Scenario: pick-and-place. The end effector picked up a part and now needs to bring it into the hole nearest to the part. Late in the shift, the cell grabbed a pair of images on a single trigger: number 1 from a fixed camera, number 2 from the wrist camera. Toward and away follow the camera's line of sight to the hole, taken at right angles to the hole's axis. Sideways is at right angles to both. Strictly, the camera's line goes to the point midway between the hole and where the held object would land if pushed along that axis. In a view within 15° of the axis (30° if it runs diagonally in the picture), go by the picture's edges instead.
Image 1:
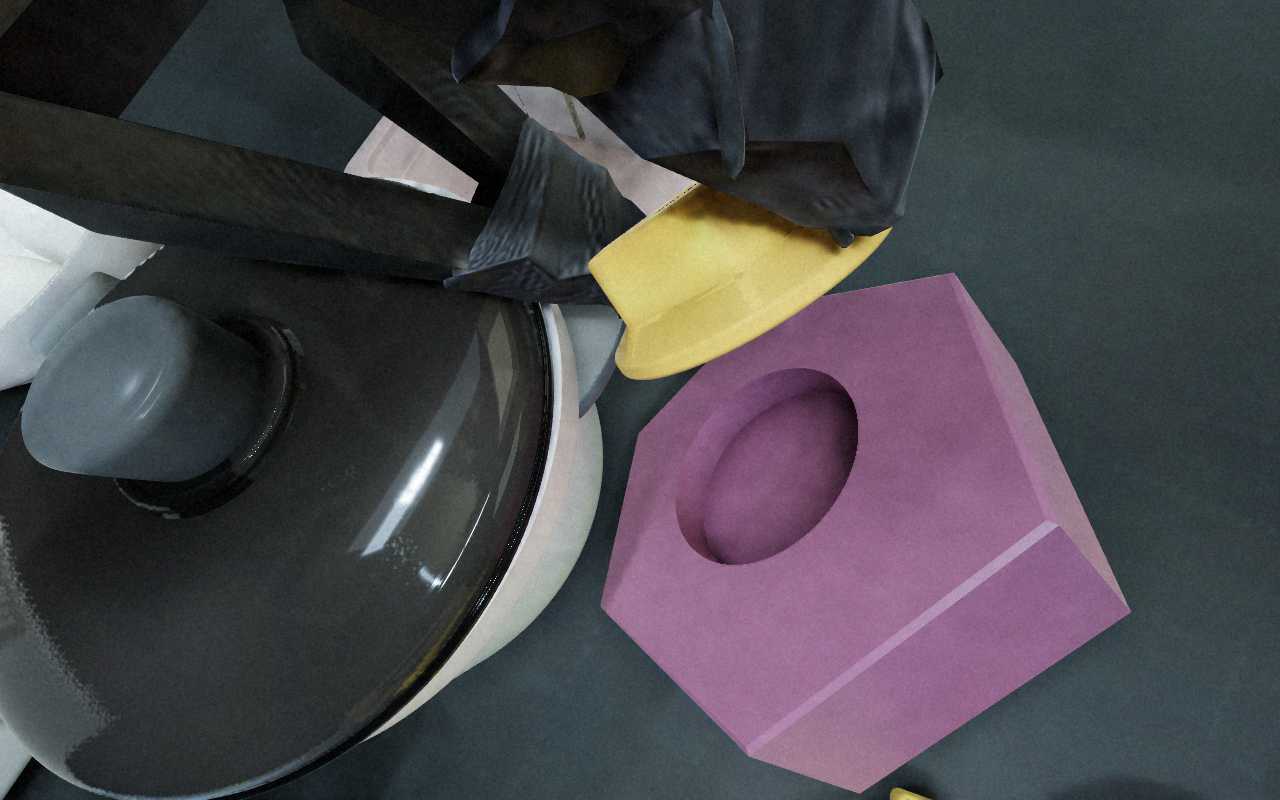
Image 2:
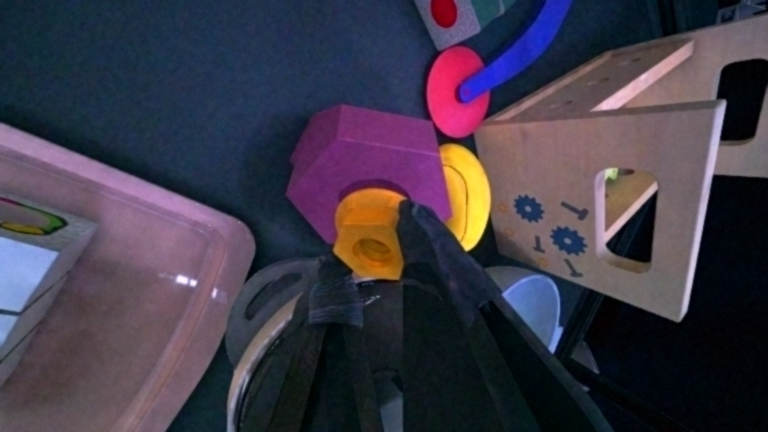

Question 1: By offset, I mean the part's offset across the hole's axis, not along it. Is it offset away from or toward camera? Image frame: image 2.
Toward
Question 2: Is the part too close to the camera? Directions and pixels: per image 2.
Yes.
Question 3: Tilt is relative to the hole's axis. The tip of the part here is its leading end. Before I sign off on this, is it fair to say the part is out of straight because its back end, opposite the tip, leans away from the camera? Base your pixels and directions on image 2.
No
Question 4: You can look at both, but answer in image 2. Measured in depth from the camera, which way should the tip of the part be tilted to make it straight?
Toward the camera
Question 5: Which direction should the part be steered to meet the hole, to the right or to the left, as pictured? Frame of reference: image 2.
It should be steered to the left.
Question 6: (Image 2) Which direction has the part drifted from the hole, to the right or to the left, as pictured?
It has drifted to the right.
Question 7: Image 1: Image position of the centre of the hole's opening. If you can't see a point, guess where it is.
[753, 458]
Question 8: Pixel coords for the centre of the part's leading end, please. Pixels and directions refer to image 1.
[744, 291]
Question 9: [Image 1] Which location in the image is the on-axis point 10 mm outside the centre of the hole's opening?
[714, 427]
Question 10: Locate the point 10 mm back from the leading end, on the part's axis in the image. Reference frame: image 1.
[699, 215]
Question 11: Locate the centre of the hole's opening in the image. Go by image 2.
[373, 207]
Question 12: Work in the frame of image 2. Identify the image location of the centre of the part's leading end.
[381, 228]
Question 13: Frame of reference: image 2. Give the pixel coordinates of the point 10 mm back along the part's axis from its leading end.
[374, 247]
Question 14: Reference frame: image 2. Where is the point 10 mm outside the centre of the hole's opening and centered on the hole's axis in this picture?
[373, 223]
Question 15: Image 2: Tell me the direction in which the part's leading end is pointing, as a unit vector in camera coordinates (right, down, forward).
[0.24, -0.62, 0.75]
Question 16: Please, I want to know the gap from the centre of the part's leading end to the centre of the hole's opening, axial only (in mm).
27.5 mm
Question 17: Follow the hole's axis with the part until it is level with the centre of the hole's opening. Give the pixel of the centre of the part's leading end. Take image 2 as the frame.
[381, 176]
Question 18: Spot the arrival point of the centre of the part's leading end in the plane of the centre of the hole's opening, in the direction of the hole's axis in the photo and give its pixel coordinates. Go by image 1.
[866, 413]
